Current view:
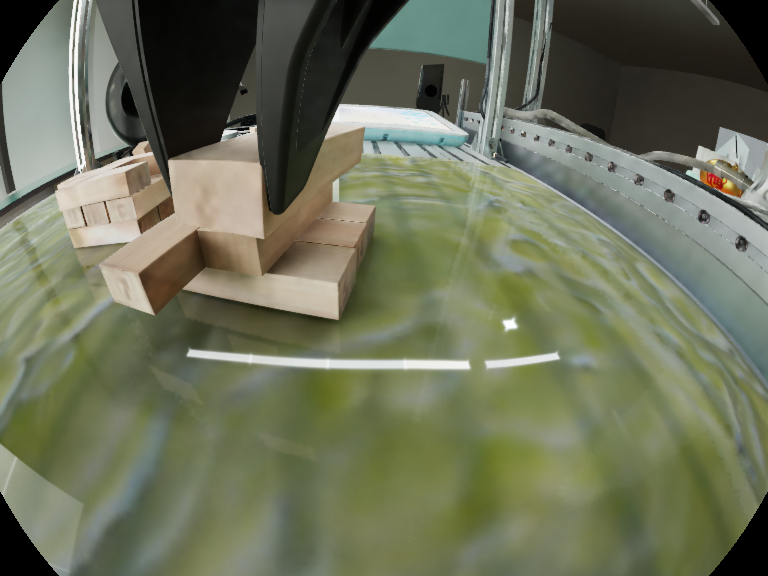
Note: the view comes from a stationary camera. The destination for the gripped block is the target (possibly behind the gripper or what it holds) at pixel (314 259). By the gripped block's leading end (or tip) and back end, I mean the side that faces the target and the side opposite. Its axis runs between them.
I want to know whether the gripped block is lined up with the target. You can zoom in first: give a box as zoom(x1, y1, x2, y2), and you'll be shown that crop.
zoom(180, 70, 440, 330)
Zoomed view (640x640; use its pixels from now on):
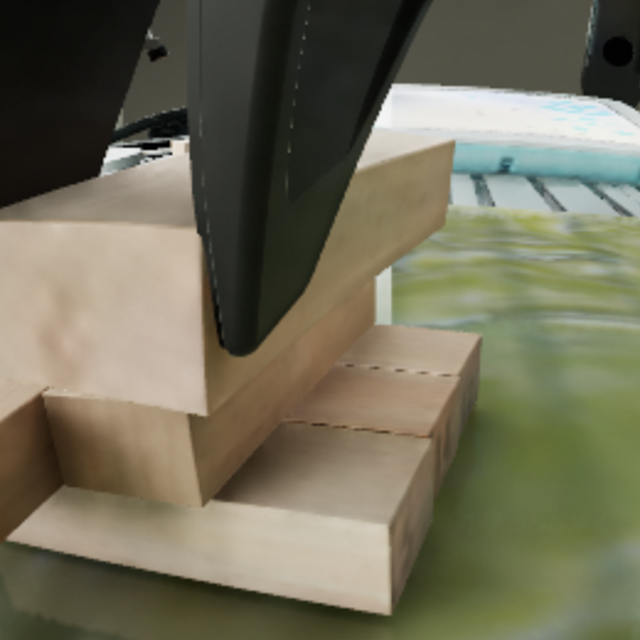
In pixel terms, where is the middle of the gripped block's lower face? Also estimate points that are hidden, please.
(277, 271)
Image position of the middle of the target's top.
(329, 466)
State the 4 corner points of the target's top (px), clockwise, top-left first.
(284, 419), (438, 438), (390, 528), (209, 500)
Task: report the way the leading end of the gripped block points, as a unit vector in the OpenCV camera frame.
[-0.14, 0.80, 0.58]
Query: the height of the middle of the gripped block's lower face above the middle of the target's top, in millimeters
28 mm
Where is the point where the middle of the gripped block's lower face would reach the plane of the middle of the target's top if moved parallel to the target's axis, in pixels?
(291, 469)
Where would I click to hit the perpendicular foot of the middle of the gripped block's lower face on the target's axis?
(321, 269)
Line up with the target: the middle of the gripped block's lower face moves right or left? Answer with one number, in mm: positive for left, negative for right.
-5
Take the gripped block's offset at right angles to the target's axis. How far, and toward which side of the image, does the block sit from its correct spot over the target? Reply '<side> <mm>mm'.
left 5mm
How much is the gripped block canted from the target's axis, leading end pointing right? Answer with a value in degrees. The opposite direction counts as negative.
-4
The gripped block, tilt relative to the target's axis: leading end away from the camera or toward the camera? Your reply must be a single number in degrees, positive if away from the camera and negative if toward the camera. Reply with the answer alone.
2
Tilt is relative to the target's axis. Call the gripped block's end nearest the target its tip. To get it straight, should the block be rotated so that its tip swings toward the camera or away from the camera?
Toward the camera
